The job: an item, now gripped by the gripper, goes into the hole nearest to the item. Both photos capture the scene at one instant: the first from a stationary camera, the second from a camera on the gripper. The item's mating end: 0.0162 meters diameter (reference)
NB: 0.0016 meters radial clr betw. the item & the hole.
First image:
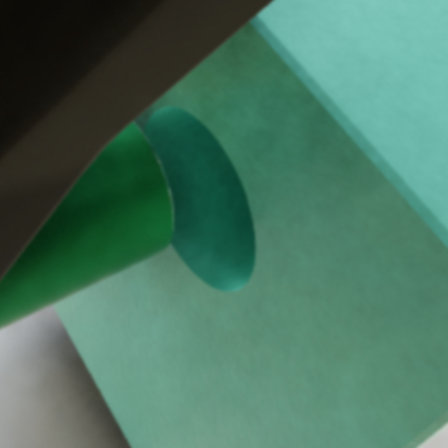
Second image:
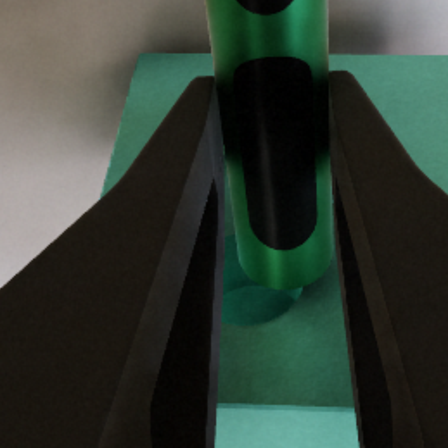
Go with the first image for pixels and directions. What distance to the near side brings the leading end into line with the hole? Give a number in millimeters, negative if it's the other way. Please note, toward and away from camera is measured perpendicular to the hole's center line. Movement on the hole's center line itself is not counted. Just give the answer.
5.7

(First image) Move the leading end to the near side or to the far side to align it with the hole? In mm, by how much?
near side, 5.7 mm

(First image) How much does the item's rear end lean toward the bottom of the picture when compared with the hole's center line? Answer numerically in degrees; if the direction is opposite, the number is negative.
0

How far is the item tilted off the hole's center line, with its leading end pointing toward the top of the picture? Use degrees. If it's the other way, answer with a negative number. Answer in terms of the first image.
0

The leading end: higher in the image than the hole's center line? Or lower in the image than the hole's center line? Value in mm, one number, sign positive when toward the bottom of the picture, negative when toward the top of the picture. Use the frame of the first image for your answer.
-4.3

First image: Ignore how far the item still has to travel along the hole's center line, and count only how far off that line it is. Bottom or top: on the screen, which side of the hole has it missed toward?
top
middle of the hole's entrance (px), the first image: x=194, y=199
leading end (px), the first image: x=136, y=178
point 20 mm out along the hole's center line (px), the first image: x=5, y=282
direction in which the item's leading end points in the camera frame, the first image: [0.81, -0.29, 0.51]
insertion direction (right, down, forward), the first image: [0.81, -0.29, 0.51]
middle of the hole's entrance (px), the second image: x=247, y=276
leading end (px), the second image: x=285, y=253
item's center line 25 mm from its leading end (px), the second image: x=278, y=151
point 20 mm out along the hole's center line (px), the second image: x=238, y=199
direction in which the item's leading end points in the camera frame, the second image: [0.05, 0.73, 0.68]
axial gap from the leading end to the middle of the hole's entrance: 2.4 mm
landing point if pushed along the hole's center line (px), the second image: x=286, y=262
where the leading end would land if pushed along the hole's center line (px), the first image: x=155, y=170
